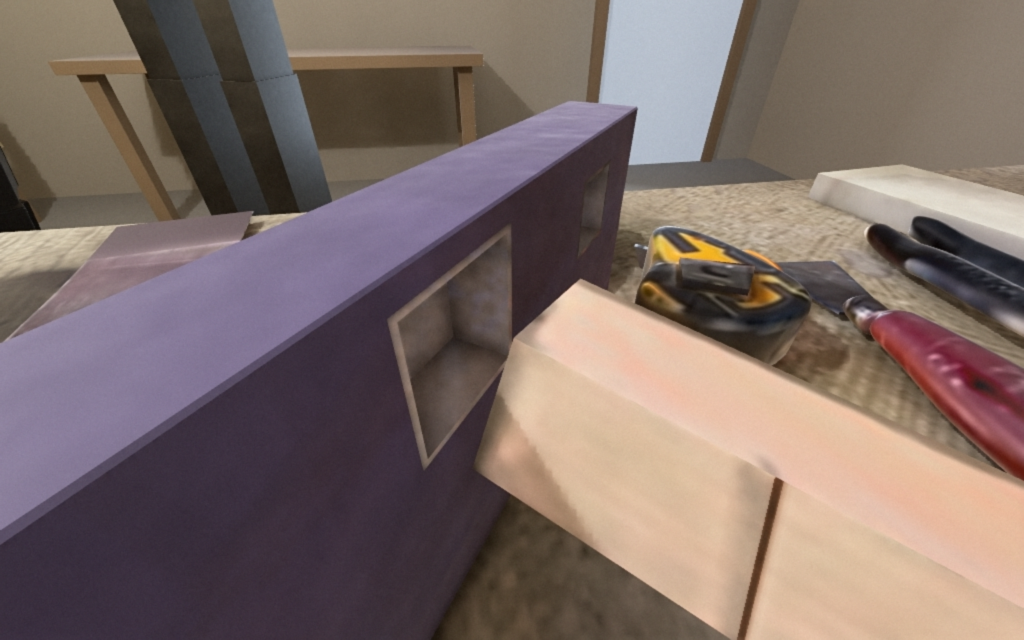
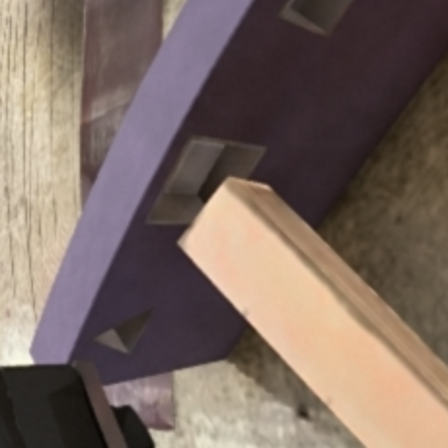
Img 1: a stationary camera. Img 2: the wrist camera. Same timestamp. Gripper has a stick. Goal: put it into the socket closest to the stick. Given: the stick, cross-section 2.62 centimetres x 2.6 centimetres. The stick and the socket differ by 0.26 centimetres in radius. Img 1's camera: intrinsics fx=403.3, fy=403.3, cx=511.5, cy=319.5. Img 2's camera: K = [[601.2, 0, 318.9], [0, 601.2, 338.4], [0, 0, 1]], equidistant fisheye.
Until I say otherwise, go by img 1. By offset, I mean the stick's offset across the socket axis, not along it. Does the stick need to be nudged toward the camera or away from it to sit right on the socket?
Away from it
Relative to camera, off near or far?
Near
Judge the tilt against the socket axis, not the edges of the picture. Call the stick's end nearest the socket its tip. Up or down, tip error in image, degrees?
Up 8.8°
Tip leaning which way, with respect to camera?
Toward the camera.
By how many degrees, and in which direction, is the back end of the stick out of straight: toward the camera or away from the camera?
6.1°, away from the camera
